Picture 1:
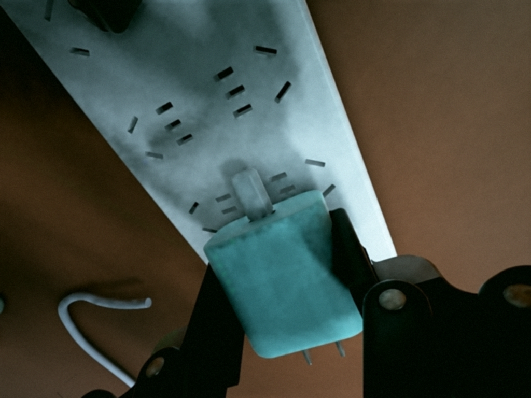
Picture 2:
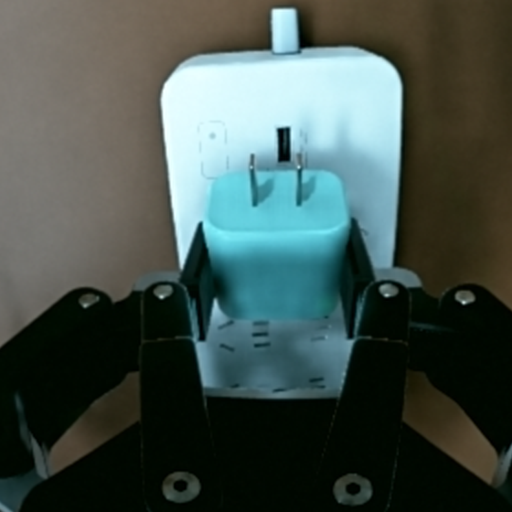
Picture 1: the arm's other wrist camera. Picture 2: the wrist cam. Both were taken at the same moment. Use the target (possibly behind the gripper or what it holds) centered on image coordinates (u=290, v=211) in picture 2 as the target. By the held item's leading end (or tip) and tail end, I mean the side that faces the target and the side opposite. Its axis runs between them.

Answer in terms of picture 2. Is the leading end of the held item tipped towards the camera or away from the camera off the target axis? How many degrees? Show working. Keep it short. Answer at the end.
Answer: Leading end at (277,216)
20 mm back along its center line: (277,260)
If it were straight, that would be at (285,243)
The difference has a component of 15.6 px away from the camera
At about 2.75 px/mm, that's 15.6 / 2.75 = 5.7 mm
Its tail end leans asin(5.7 / 20) = 17° that way, so its leading end points towards the camera
Answer: 17° towards
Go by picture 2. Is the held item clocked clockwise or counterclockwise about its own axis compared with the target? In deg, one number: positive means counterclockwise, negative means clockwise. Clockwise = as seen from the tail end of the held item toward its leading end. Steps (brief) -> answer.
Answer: Across its leading end, its midline runs from (227,217) to (327,215)
Matched to the target, that would run from (227,217) to (327,215)
So it's rolled about 0°
Answer: 0
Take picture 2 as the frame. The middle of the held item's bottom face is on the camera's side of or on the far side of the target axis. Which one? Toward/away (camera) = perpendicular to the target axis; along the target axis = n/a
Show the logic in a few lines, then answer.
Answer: Picture 2: leading end at (277,216), target at (290,211)
Picture 1: leading end at (290,253), target at (275,232)
Let g be the gap along the axis, d the offset away from picture 2's camera, and s the offset to the right in picture 2
s ≈ -5.1 mm
In picture 2 it looks 0.2 mm out along the axis: 0.43 g + 0.9 d + 0.03 s = 0.2
In picture 1 it looks 7.5 mm out along the axis: 0.66 g - 0.49 d + 0.57 s = 7.5
Solving: g = 11.9 mm, d = -5.3 mm
Answer: camera's side
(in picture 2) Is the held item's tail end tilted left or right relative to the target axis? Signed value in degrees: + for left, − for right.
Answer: 12
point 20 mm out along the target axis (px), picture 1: (269,266)
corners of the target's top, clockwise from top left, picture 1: (120,164), (323,58), (408,290), (250,320)
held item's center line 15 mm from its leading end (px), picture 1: (287,270)
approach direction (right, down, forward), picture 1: [0.13, -0.56, 0.82]
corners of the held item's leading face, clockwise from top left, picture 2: (222,169), (331,167), (324,255), (232,257)
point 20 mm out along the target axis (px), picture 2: (299,235)
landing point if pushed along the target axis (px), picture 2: (273,203)
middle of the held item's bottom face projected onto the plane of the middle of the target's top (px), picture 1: (292,234)
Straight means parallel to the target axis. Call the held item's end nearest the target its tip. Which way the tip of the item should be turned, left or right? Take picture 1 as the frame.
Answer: It should be turned to the left.
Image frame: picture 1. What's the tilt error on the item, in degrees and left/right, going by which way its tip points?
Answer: 3° right
